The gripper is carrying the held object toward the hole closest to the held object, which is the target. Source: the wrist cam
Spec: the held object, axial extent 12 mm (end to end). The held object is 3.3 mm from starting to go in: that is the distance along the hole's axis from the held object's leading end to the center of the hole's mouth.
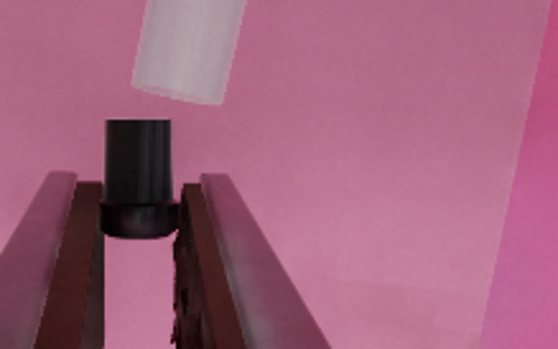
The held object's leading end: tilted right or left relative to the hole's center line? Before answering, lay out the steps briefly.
Leading end at [138, 119]
10 mm back along its center line: [138, 215]
If it were straight, that would be at [120, 210]
The difference has a component of 19.5 px right
At about 9.44 px/mm, that's 19.5 / 9.44 = 2.1 mm
Its rear end leans asin(2.1 / 10) = 12° that way, so its leading end points left
=> Left

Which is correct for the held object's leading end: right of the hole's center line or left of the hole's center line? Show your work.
Leading end at [138, 119], hole at [176, 94]
Gap along the axis ≈ 3.3 mm
Pushed straight in, it lands at [144, 87]
Its miss has a component of 32.7 px left
Scale that way ≈ 9.82 px/mm
Offset = 32.7 / 9.82 = 3.3 mm
=> Left

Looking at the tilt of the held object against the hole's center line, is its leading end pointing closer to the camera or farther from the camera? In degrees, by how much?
8° farther

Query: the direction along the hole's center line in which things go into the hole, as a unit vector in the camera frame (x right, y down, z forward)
[0.20, -0.94, -0.28]

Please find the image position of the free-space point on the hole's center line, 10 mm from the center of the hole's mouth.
[156, 187]

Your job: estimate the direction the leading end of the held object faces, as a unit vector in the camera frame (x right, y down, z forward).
[0.00, -0.99, -0.15]
